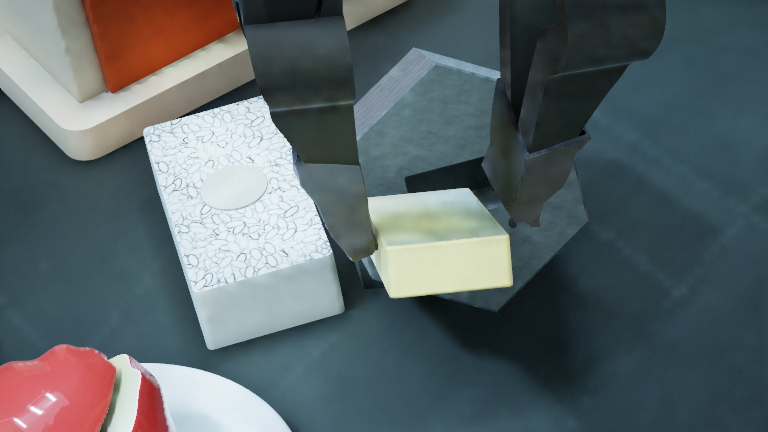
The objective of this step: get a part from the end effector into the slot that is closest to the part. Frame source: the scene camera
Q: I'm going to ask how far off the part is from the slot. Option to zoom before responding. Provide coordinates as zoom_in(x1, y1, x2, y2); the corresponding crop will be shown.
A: zoom_in(170, 52, 550, 432)
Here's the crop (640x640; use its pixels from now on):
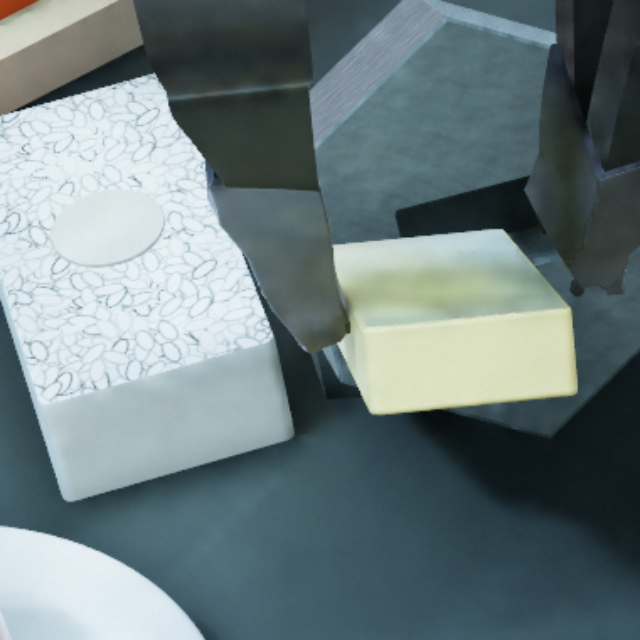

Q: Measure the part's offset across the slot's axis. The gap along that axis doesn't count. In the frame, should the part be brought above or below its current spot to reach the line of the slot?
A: Above

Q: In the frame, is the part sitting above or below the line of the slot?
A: Below

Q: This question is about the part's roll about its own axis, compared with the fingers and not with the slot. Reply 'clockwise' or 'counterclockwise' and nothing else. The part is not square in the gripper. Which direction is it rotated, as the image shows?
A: clockwise

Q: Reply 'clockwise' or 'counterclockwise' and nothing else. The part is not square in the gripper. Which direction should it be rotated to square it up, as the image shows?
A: counterclockwise

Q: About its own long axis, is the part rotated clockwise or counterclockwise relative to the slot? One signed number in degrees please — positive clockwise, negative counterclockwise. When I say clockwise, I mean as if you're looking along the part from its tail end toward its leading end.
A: 9

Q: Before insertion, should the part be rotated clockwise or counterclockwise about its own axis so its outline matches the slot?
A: counterclockwise

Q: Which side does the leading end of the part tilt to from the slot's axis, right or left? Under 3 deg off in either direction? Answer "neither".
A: neither

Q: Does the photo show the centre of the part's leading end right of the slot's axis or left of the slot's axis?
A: left

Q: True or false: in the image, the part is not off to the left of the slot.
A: False

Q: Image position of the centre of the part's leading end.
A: (415, 275)

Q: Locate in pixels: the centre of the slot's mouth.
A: (498, 229)

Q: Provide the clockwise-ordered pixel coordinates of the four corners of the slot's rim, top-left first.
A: (393, 210), (582, 161), (602, 248), (415, 297)

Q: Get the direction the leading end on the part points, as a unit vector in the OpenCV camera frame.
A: [-0.08, -0.14, 0.99]

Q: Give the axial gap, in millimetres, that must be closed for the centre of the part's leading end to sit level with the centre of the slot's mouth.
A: Can't tell exactly when looking along the axis: about 0 to 31 mm. A look from the side would help.

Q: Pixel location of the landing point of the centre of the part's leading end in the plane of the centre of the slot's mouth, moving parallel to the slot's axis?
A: (406, 264)

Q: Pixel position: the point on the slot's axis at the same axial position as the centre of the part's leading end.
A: (508, 239)

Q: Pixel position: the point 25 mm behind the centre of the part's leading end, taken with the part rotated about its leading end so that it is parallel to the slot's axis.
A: (434, 300)
